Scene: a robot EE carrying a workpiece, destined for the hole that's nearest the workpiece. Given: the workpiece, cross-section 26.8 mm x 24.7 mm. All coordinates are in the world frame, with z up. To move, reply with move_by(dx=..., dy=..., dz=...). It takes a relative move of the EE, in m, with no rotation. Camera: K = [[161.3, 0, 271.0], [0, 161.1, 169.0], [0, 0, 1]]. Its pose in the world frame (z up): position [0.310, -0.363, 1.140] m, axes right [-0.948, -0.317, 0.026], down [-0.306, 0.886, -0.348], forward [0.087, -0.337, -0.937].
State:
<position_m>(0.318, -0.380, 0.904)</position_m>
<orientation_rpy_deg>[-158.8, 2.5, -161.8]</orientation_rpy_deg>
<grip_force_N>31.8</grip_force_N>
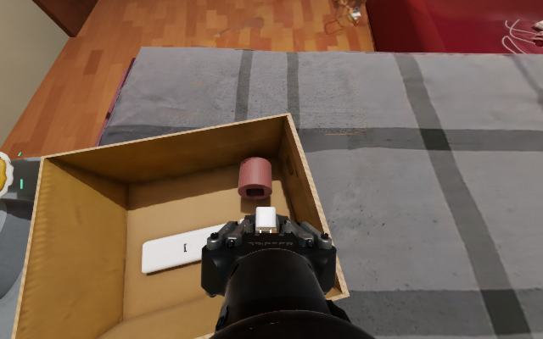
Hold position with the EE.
move_by(dx=0.000, dy=0.000, dz=0.000)
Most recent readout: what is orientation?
[-158.8, 2.5, -161.8]
